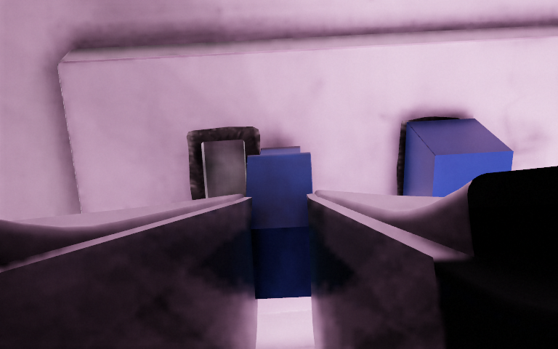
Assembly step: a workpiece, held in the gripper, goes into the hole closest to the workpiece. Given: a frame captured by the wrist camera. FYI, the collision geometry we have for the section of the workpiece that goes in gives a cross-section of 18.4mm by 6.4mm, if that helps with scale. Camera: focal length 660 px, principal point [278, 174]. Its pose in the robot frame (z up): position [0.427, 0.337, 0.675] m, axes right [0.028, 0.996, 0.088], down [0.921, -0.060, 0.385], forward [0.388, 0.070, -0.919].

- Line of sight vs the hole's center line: 24°
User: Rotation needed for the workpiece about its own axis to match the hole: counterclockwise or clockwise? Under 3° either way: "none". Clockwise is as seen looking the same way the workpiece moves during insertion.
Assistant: none
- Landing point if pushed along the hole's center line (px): [281, 190]
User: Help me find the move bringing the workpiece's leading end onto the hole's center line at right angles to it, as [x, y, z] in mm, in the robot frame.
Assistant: [-0.1, -9.5, 0.0]
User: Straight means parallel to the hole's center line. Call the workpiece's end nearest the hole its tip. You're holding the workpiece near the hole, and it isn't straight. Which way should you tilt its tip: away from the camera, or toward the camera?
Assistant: toward
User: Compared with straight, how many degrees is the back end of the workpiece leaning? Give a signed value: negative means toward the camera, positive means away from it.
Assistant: -8°
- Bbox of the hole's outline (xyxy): [200, 138, 250, 244]
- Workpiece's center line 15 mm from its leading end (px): [282, 232]
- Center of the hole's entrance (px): [226, 193]
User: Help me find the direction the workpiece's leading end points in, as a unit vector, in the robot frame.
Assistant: [0.13, 0.10, -0.99]
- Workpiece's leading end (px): [283, 200]
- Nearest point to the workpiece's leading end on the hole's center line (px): [226, 203]
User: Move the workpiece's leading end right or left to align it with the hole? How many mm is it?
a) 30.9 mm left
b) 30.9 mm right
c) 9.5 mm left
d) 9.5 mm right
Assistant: c
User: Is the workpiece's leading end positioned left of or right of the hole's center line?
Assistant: Right
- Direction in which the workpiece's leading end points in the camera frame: [0.02, -0.26, 0.96]
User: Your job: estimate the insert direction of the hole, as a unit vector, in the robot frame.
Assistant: [0.00, 0.00, -1.00]
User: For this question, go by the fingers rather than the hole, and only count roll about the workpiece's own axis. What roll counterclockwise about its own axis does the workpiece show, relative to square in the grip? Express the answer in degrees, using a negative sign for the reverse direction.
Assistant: 1
